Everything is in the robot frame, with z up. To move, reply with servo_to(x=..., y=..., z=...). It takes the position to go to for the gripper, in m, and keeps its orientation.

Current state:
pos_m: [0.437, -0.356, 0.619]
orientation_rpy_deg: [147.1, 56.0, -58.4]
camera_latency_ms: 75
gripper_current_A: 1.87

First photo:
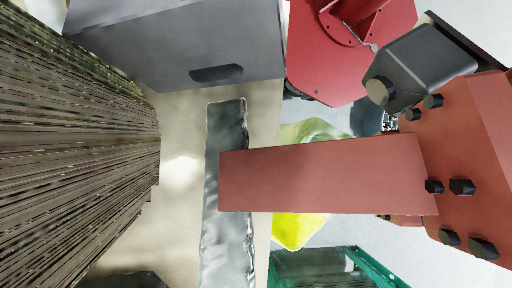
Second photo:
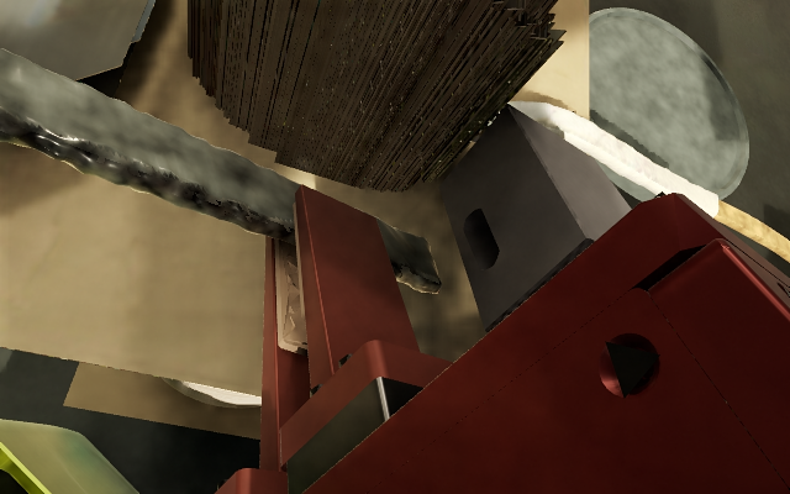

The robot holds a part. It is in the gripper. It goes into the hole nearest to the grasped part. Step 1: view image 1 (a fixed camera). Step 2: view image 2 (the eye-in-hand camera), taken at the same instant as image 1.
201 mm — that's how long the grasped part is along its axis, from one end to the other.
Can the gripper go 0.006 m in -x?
servo_to(x=0.431, y=-0.356, z=0.619)
